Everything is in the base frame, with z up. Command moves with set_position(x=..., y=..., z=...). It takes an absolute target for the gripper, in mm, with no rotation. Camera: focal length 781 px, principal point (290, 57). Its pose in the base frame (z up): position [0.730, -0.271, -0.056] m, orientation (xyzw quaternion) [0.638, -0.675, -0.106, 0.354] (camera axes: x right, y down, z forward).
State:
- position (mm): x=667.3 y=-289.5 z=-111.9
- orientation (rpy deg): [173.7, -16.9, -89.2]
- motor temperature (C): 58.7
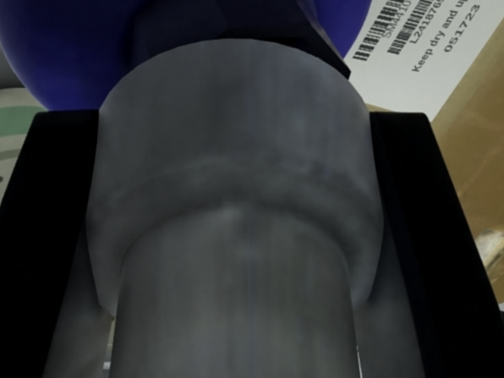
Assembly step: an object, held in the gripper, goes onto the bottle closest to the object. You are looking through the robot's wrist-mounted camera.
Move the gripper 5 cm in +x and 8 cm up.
set_position(x=717.3, y=-289.5, z=-31.9)

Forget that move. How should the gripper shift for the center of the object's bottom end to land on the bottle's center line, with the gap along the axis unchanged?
set_position(x=667.8, y=-292.8, z=-111.9)
